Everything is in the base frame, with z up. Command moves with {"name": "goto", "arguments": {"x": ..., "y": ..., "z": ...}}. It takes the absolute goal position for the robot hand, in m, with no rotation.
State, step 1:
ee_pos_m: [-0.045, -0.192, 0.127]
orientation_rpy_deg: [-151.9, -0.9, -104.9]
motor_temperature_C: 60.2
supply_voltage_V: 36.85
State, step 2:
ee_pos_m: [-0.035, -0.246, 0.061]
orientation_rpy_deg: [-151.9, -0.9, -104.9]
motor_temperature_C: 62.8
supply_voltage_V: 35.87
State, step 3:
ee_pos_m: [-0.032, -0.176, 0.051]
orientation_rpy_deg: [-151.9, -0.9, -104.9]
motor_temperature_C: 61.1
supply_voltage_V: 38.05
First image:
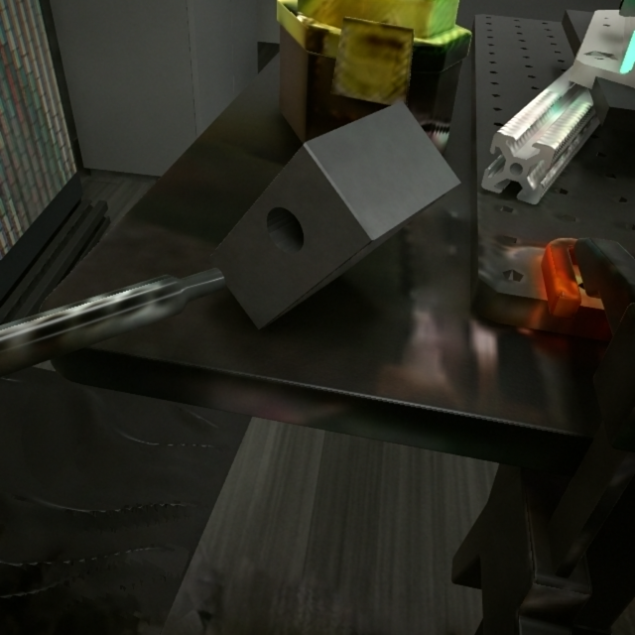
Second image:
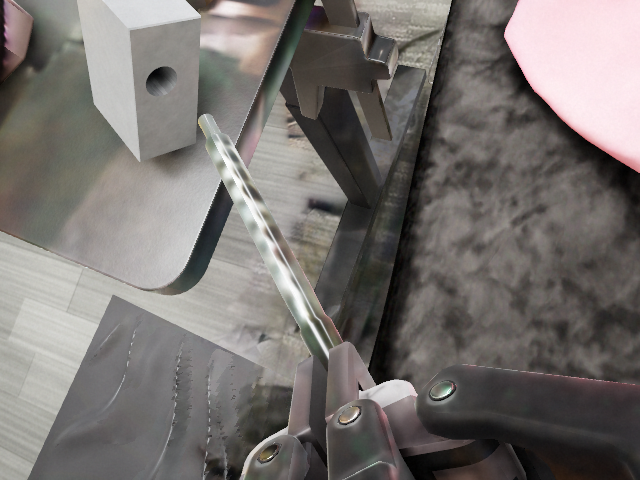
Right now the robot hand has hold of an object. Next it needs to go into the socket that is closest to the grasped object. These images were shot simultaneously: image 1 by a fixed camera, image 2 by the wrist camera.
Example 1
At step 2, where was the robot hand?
[-0.035, -0.246, 0.061]
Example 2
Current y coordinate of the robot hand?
-0.176 m
